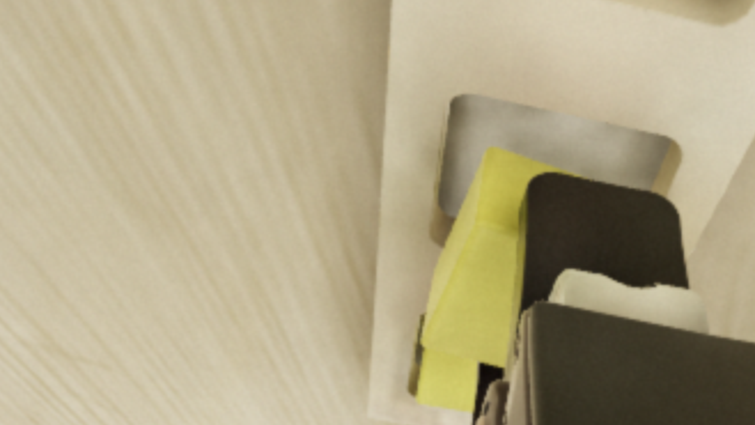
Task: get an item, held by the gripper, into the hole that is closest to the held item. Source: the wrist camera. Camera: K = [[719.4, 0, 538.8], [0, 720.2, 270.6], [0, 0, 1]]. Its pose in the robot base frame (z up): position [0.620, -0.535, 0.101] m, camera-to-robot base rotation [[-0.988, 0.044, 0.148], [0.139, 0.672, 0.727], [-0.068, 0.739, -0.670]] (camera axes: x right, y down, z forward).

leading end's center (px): [545, 237]
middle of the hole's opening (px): [546, 198]
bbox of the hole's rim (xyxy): [426, 88, 691, 285]
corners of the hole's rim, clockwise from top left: [447, 88], [691, 141], [624, 285], [426, 247]
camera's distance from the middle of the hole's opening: 11.7 cm
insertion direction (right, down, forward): [0.07, -0.74, 0.67]
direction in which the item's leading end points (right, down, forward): [0.05, -0.74, 0.68]
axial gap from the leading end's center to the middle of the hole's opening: 1.4 mm
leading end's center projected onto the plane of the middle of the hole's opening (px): [545, 231]
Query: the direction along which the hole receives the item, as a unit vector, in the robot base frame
[0.00, 0.00, -1.00]
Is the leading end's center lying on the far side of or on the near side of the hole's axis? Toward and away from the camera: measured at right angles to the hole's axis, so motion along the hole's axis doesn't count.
far side
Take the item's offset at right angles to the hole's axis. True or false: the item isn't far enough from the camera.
False
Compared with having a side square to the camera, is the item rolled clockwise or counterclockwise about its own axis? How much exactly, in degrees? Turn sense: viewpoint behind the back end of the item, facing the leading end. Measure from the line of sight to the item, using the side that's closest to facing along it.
20 degrees clockwise
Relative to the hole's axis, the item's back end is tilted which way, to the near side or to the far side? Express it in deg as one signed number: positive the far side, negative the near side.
0
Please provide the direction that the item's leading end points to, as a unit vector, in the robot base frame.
[0.02, 0.00, -1.00]
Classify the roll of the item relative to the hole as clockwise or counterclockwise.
clockwise
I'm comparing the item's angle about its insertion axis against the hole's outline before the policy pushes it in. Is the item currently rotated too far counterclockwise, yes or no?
No.
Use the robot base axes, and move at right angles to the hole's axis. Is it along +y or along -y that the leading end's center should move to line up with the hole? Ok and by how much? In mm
7.4 mm -y
